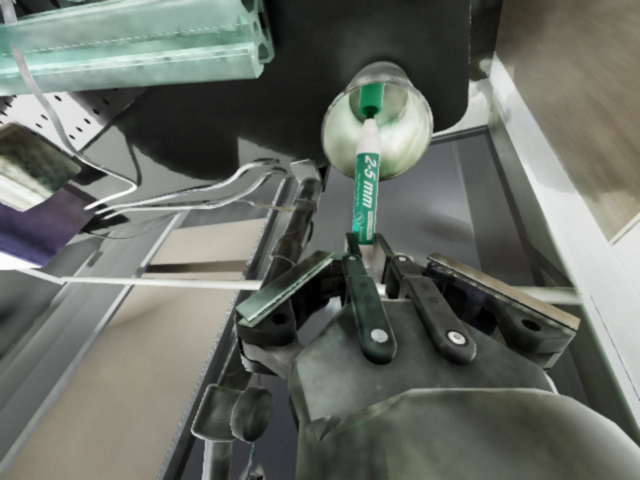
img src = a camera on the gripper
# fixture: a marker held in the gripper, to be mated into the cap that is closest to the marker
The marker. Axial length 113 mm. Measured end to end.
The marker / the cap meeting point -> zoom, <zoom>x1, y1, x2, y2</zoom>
<zoom>340, 60, 440, 160</zoom>
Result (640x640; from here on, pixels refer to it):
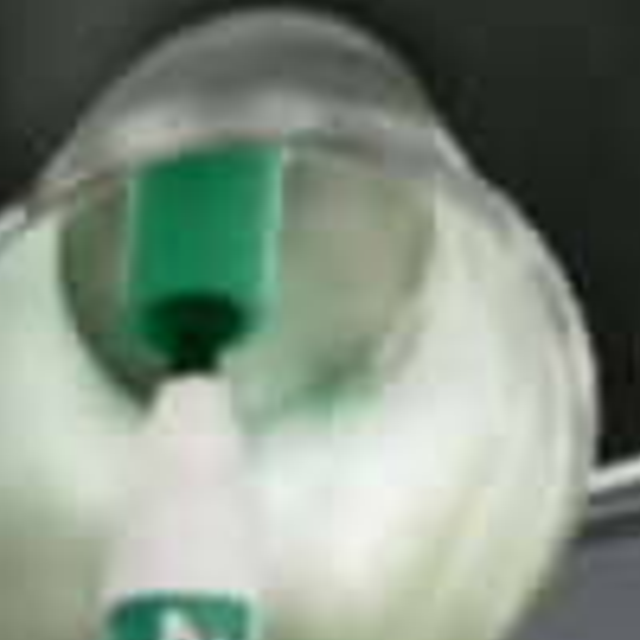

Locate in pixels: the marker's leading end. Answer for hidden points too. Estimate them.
x=190, y=327

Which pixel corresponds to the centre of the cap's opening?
x=192, y=323

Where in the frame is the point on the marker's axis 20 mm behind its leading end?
x=179, y=514

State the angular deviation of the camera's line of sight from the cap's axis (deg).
60

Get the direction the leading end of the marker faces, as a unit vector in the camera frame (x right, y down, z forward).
[0.04, -0.99, -0.12]

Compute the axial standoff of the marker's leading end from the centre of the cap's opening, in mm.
2.7

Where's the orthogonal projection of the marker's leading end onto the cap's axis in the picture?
x=190, y=347

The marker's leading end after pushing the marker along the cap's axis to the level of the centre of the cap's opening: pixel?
x=192, y=303

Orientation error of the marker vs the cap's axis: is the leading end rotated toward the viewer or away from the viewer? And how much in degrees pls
7 degrees toward

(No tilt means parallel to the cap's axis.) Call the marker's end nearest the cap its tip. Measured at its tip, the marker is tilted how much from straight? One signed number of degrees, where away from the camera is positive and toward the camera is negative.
-7°

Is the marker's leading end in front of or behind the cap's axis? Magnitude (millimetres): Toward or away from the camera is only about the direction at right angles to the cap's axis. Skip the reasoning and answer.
4.0 mm in front

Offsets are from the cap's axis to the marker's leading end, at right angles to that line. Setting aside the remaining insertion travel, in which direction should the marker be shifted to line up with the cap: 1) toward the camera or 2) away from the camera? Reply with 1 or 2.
2
